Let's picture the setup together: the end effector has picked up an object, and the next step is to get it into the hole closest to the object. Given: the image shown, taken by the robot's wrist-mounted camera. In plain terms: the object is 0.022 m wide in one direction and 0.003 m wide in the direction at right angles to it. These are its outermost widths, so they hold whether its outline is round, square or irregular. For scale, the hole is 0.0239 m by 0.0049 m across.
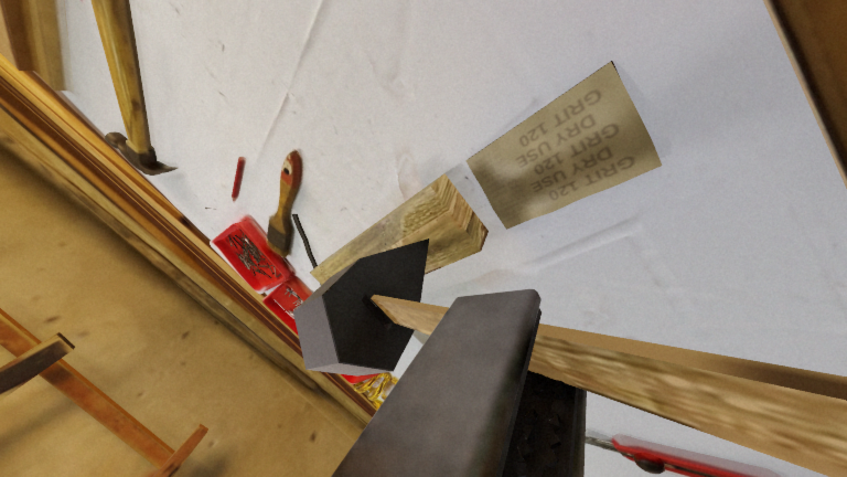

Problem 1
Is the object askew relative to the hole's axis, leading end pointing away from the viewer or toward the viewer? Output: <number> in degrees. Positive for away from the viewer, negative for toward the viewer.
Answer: 17
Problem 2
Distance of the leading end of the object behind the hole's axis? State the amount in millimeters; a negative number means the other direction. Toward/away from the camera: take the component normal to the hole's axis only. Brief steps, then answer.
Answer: Leading end at (384, 309), hole at (376, 311)
Gap along the axis ≈ 6.1 mm
Pushed straight in, it lands at (378, 311)
Its miss has a component of 2.4 px away from the viewer
Scale that way ≈ 1.36 px/mm
Offset = 2.4 / 1.36 = 1.8 mm
Answer: 1.8
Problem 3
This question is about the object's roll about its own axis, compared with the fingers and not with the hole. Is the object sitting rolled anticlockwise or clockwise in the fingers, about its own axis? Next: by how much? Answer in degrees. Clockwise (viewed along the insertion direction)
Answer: Anticlockwise, 8°
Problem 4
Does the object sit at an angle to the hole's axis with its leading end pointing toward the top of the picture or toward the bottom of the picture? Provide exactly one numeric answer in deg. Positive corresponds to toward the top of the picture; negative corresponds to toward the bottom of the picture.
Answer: 15
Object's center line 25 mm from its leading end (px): (405, 314)
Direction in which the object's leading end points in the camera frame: [-0.55, 0.12, 0.83]
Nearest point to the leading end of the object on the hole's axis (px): (382, 309)
